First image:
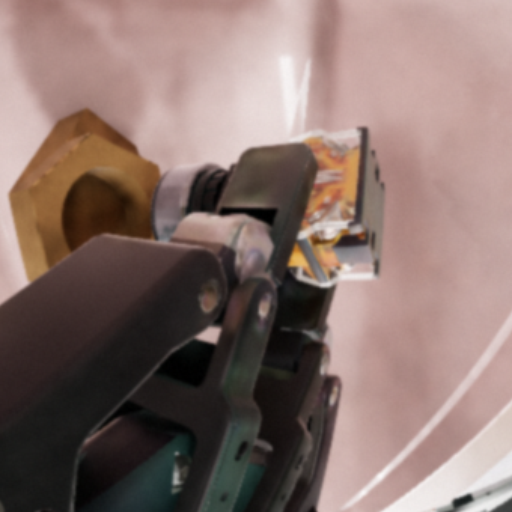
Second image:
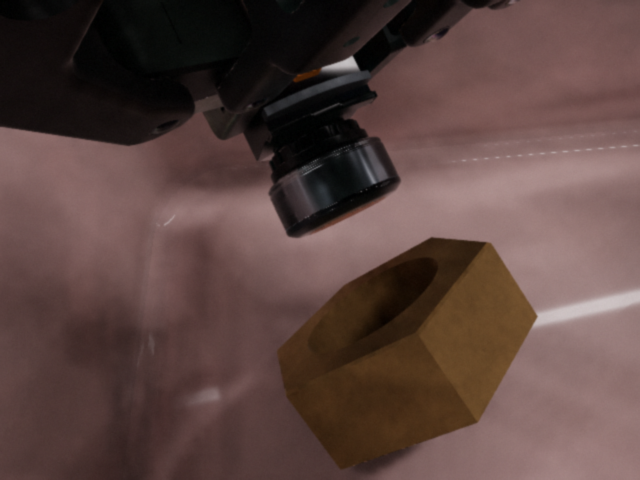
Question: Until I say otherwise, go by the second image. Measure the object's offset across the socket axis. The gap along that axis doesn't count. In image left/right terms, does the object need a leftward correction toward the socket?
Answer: Yes
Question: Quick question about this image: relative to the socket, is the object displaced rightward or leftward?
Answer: It's displaced rightward.
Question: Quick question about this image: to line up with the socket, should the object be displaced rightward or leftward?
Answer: It should be displaced leftward.
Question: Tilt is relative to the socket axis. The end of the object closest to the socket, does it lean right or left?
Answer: It leans left.
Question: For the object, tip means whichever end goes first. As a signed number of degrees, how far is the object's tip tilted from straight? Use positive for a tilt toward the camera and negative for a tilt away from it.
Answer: +8.4°
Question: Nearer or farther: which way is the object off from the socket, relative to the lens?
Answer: Farther
